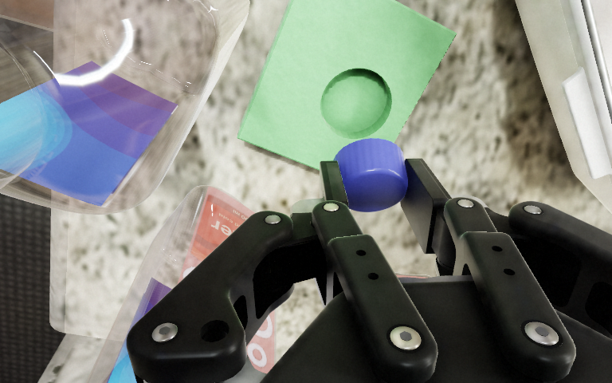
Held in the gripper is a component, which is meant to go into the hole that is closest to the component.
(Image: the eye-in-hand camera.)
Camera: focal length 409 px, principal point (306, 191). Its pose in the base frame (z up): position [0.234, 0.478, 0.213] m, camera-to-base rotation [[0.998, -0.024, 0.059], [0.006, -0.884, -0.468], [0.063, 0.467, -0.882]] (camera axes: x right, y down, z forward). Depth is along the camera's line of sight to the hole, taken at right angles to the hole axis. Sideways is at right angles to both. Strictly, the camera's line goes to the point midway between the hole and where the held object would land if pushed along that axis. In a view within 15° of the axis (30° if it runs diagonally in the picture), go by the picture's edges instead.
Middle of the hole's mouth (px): (356, 105)
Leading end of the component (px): (367, 162)
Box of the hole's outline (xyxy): [320, 68, 391, 138]
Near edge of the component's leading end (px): (352, 142)
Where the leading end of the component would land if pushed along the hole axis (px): (355, 138)
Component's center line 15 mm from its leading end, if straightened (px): (375, 178)
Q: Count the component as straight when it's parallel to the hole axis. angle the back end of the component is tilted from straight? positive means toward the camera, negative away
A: -22°
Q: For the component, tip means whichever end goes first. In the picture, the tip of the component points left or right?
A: right
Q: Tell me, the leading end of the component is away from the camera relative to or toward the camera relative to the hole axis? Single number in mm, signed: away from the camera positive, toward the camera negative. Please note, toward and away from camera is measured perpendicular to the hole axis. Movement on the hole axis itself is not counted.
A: +15
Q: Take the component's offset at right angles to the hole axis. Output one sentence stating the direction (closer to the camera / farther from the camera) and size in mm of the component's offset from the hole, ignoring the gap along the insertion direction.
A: The component is 15 mm farther from the camera.
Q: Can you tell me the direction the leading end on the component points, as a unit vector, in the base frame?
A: [0.03, 0.43, -0.90]
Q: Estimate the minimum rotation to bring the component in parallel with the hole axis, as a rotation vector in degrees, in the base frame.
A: [-26, 2, 0]
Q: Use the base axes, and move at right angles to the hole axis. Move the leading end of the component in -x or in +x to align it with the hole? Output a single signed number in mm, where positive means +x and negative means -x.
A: -1
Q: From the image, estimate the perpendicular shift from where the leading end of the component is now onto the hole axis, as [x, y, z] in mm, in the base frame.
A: [-0.9, 17.0, 0.0]
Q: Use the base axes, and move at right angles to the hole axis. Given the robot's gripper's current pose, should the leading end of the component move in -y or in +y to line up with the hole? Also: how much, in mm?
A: +y, 17 mm
